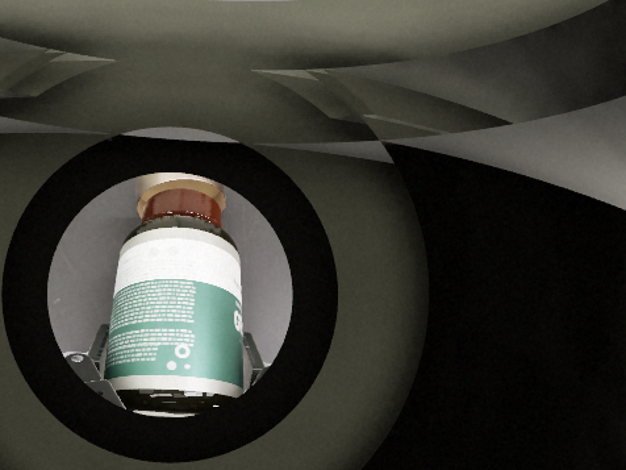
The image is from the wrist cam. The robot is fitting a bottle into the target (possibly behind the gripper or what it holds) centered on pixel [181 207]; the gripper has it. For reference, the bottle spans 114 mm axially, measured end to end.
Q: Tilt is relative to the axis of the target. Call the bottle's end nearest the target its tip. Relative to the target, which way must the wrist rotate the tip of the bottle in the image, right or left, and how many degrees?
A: Left, 6 degrees
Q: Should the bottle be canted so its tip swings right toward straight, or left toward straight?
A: Left
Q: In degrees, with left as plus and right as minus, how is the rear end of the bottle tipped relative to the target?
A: +6°
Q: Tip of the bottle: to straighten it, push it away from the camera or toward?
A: Toward
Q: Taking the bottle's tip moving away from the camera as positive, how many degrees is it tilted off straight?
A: 5°
